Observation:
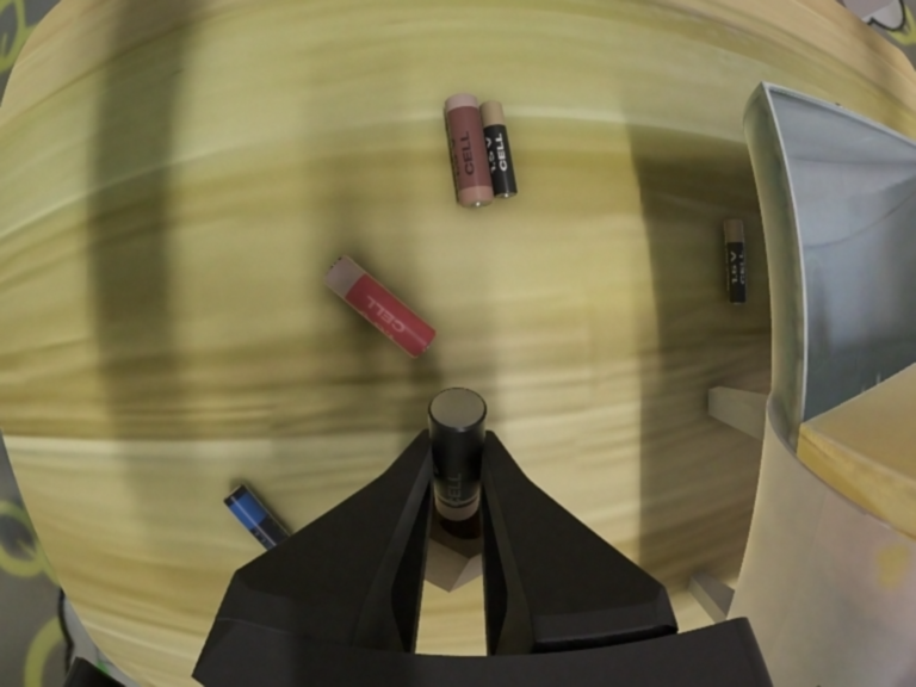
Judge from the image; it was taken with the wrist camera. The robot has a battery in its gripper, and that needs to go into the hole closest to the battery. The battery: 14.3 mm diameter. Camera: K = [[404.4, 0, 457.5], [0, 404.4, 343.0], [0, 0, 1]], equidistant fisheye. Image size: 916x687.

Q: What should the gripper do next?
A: Swing the battery's rear end 10° right and 8° farther from the camera, pivoting on its leading end. Move the battery 3.8 mm right and 1.9 mm closer to the camera. Then slide it straight in.
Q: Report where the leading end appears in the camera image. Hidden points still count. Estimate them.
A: (457, 503)
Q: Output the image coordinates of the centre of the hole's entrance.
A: (465, 513)
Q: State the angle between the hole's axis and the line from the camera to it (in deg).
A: 32°
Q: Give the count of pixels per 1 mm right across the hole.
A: 3.0
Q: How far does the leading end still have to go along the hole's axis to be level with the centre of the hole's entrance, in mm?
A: 0.8 mm
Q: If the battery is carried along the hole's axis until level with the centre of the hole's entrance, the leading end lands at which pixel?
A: (456, 505)
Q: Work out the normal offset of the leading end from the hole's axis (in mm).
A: 4.3 mm
